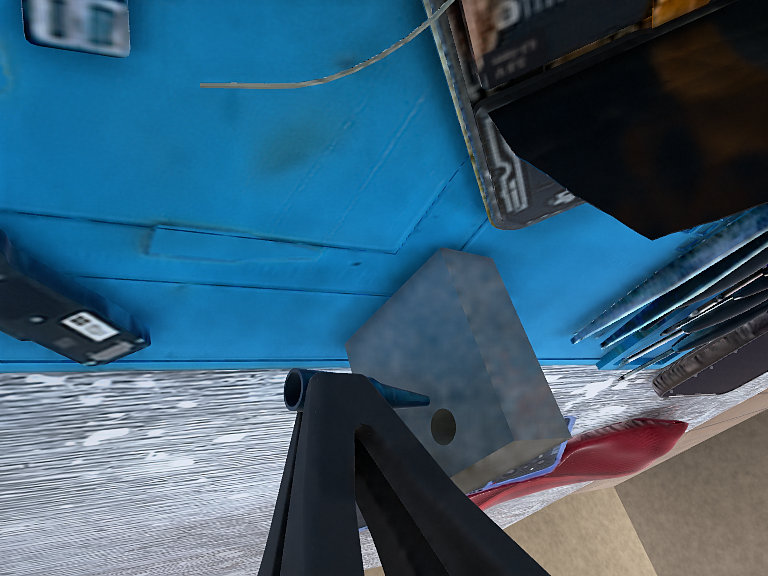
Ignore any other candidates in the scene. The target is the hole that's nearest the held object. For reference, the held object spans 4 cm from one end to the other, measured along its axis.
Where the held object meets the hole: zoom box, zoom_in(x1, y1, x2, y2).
zoom_in(350, 310, 490, 450)
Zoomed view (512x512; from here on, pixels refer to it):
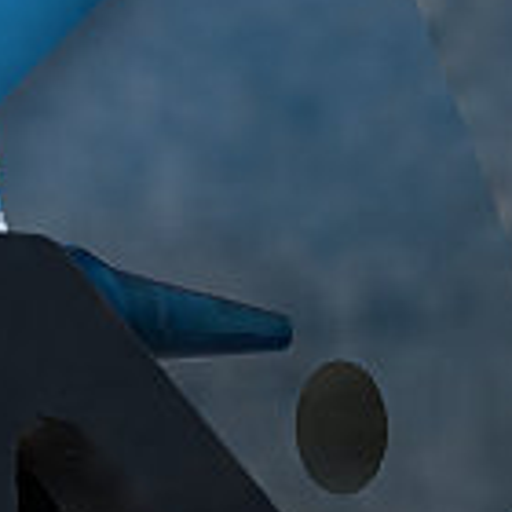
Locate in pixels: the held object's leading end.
[285, 333]
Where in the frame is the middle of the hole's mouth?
[340, 427]
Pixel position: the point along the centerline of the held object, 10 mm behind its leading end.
[175, 323]
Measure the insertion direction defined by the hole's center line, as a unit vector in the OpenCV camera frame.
[0.80, 0.12, 0.59]
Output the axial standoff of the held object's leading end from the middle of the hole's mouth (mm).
1
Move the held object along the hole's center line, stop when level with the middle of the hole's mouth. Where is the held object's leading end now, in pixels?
[298, 333]
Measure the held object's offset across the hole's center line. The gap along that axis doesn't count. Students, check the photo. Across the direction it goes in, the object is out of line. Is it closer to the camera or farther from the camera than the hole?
Farther
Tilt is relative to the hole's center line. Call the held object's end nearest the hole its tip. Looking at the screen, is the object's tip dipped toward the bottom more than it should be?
Yes
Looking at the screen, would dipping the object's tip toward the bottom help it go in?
No
